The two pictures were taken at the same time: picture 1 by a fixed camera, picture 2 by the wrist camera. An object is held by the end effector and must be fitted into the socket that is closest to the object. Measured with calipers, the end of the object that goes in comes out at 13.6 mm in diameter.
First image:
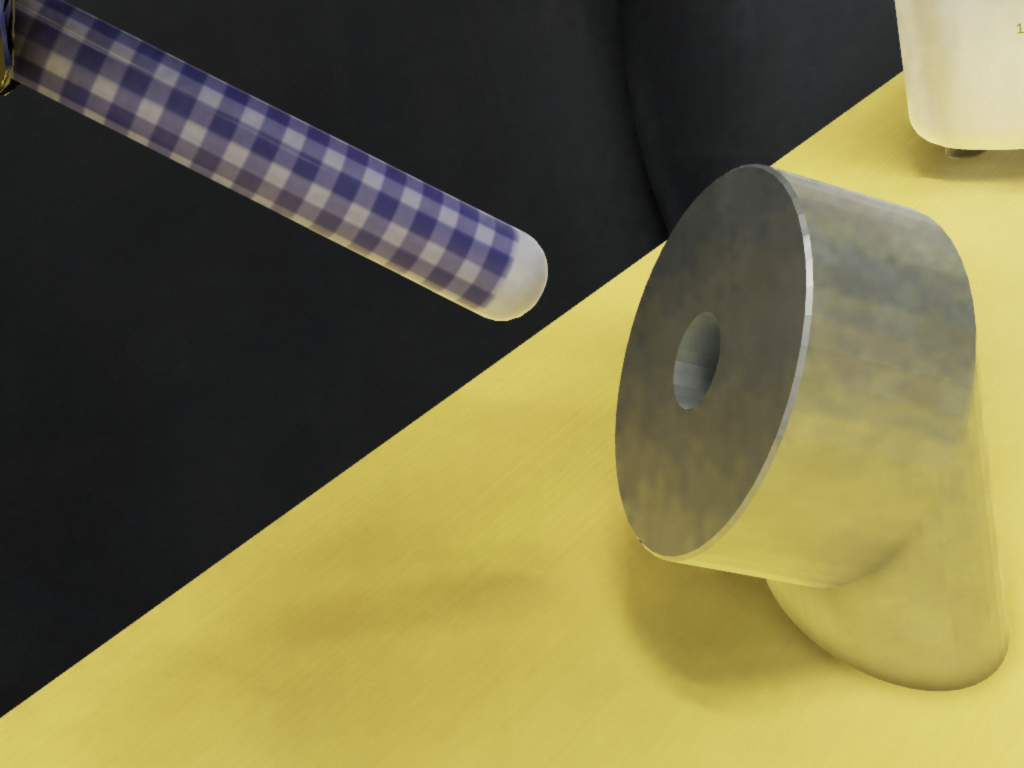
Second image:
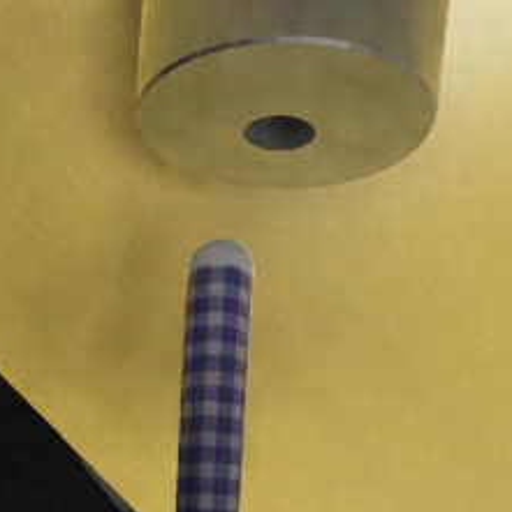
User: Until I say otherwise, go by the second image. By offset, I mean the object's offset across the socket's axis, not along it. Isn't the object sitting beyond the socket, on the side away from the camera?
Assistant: No
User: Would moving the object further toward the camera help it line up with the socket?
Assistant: No
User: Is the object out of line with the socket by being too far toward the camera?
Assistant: Yes
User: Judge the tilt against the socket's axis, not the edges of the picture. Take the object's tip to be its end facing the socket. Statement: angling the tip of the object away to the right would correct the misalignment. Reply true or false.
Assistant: true
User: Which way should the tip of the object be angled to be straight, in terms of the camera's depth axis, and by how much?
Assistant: Toward the camera, 14°
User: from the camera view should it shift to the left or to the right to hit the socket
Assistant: to the right
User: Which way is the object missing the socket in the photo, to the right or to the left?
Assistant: It's missing it to the left.
